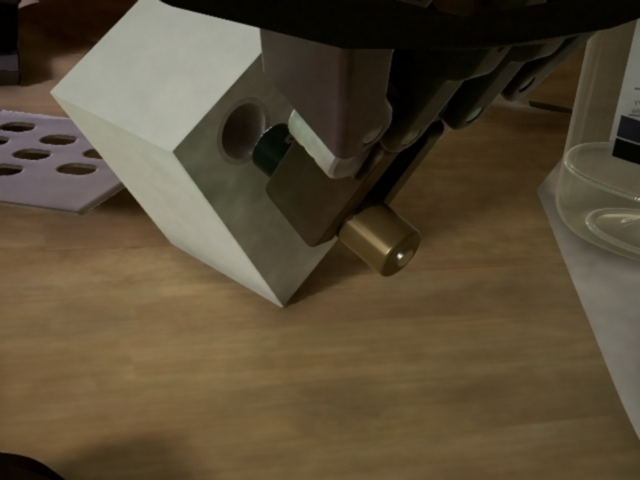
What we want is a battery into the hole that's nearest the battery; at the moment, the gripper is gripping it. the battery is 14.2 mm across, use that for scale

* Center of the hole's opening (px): (244, 131)
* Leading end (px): (269, 143)
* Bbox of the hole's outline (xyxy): [222, 103, 265, 159]
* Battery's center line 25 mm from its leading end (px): (334, 198)
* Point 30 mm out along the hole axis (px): (324, 167)
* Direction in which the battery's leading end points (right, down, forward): [-0.68, -0.60, 0.43]
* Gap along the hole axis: 9.9 mm
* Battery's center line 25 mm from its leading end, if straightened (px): (338, 173)
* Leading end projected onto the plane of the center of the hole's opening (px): (244, 132)

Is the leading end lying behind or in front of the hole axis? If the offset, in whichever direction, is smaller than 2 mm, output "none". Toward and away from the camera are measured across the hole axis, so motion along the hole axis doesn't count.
none

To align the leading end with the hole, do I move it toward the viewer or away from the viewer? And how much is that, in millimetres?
0.3 mm toward

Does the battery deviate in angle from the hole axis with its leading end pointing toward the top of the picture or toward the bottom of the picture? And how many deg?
14.0° up

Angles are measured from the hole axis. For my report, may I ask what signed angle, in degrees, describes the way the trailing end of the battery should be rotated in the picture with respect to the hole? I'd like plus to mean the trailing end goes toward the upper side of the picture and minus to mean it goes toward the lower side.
+14.0°

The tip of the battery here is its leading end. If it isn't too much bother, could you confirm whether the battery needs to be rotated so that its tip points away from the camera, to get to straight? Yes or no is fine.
Yes

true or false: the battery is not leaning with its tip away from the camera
true
